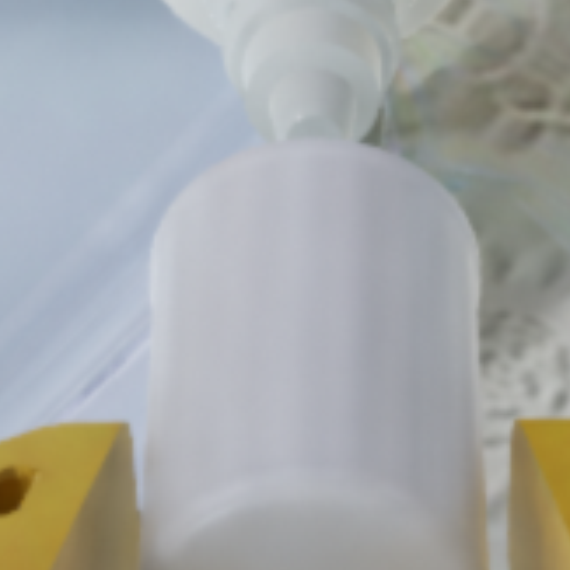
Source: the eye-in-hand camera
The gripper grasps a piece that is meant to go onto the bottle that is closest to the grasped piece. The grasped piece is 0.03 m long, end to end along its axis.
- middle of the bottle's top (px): [313, 139]
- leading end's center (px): [315, 271]
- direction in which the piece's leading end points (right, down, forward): [-0.01, -0.43, 0.90]
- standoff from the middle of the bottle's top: 22.1 mm
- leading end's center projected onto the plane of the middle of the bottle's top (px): [314, 111]

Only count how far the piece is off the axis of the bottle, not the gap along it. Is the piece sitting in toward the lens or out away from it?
in

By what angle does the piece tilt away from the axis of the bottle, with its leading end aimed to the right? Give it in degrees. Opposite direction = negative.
0
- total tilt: 0°
